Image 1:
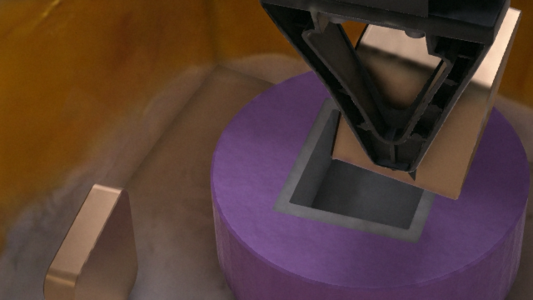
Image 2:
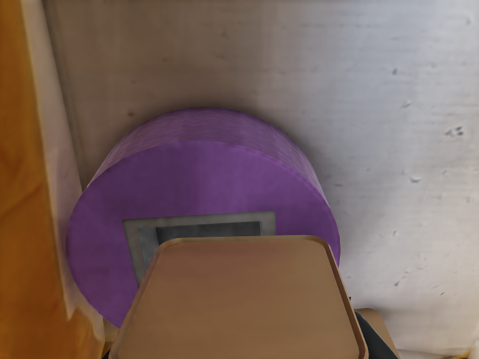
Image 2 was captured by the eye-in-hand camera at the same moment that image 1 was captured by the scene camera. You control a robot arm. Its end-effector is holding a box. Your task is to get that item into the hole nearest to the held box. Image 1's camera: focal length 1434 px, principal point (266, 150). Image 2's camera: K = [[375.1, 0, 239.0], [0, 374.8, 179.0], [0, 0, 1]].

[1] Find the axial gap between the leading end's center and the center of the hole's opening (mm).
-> 33.5 mm
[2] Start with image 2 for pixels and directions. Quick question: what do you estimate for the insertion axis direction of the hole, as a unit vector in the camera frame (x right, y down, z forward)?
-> [-0.02, -0.49, 0.87]
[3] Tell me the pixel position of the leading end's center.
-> (245, 294)
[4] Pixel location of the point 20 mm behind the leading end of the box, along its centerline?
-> (243, 346)
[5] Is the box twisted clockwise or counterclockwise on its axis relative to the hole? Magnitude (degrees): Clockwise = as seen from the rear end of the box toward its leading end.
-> clockwise, 0.5 degrees
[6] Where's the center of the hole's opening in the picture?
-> (205, 266)
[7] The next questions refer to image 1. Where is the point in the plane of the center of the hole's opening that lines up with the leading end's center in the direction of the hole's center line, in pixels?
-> (408, 212)
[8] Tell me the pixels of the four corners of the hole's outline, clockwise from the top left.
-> (332, 108), (445, 133), (408, 230), (288, 202)
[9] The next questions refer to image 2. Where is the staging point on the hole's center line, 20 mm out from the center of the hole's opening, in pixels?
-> (201, 305)
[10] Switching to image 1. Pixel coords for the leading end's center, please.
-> (411, 139)
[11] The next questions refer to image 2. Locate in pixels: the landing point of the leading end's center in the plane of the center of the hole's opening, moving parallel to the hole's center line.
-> (242, 226)
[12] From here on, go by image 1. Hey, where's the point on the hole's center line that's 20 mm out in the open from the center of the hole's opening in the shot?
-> (369, 124)
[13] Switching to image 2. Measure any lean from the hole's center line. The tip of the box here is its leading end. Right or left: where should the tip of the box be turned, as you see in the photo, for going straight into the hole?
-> left
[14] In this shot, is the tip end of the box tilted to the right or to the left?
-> It's tilted to the right.
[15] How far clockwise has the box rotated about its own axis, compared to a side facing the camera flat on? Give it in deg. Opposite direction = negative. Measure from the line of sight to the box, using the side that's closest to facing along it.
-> -3.7
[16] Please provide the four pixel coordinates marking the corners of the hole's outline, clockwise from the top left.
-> (135, 228), (263, 220), (265, 299), (154, 306)
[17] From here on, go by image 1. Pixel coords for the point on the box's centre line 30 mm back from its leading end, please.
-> (430, 68)
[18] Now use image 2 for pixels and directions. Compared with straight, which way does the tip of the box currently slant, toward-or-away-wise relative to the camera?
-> Away from the camera
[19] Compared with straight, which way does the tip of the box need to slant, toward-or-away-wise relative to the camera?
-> Toward the camera
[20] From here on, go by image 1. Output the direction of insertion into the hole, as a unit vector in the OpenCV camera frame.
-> [0.04, 0.71, 0.71]
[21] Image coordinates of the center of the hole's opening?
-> (368, 167)
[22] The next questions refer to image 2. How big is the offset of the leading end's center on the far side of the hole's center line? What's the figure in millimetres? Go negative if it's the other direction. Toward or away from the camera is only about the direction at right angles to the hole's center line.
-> -19.7
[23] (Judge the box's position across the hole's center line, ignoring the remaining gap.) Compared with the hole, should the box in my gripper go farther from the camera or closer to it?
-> It should go farther from the camera.
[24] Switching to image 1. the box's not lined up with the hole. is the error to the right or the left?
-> to the right
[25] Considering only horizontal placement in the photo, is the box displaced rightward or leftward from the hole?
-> It's displaced rightward.
